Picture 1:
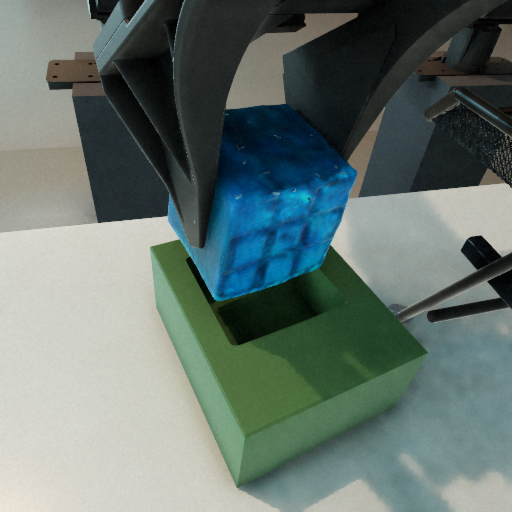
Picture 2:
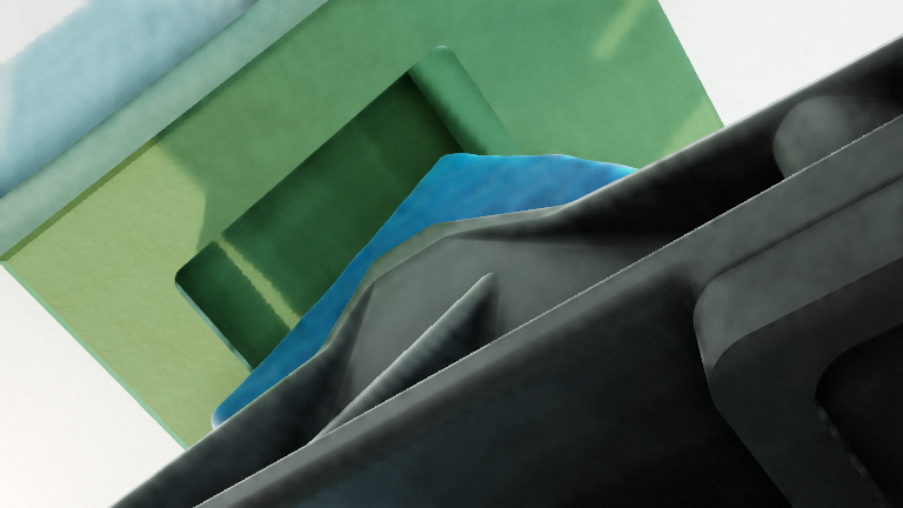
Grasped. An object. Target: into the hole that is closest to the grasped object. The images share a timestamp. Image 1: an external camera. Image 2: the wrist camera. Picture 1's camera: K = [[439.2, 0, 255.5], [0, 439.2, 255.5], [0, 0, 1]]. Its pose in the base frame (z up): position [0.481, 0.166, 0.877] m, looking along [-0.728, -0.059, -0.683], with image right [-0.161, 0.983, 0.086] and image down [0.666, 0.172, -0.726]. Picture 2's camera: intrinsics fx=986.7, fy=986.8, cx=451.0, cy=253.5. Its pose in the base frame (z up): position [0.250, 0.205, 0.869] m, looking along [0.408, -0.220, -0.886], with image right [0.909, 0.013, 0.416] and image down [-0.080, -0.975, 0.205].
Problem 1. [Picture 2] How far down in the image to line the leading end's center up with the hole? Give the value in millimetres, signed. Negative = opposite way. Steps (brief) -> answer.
Leading end at (445,398), hole at (417,292)
Gap along the axis ≈ 20.4 mm
Pushed straight in, it lands at (400,361)
Its miss has a component of 66.4 px down in the image
Scale that way ≈ 5.2 px/mm
Offset = 66.4 / 5.2 = 12.8 mm
Answer: -12.8
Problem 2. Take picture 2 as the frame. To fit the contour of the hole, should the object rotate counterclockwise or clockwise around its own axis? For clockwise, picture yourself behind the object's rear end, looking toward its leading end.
Clockwise
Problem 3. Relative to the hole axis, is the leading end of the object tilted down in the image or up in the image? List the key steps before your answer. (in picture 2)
Leading end at (445,398)
10 mm back along its center line: (474,412)
If it were straight, that would be at (471,419)
The difference has a component of 6.4 px up in the image
At about 5.95 px/mm, that's 6.4 / 5.95 = 1.1 mm
Its rear end leans asin(1.1 / 10) = 6° that way, so its leading end points down in the image
Answer: Down
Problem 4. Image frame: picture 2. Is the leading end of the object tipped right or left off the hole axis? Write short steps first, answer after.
Leading end at (445,398)
10 mm back along its center line: (474,412)
If it were straight, that would be at (471,419)
The difference has a component of 3.6 px right
At about 5.8 px/mm, that's 3.6 / 5.8 = 0.6 mm
Its rear end leans asin(0.6 / 10) = 3° that way, so its leading end points left
Answer: Left
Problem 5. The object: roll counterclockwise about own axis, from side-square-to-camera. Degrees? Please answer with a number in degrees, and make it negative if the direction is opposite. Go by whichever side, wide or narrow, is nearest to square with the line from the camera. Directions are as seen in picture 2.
-19
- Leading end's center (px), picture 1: (244,243)
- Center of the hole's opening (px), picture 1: (264,280)
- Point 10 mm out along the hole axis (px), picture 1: (266,267)
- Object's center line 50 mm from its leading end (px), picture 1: (263,164)
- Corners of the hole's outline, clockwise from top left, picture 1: (183,258), (287,229), (349,303), (232,347)
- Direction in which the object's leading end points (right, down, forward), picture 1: [-0.18, 0.66, 0.73]
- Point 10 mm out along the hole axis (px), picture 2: (439,306)
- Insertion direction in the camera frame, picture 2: [-0.42, -0.21, 0.89]
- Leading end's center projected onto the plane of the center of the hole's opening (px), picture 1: (241,272)
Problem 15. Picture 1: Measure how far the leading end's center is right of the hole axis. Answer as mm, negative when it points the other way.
-12.5
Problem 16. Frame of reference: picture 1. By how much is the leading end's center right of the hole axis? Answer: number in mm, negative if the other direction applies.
-12.5
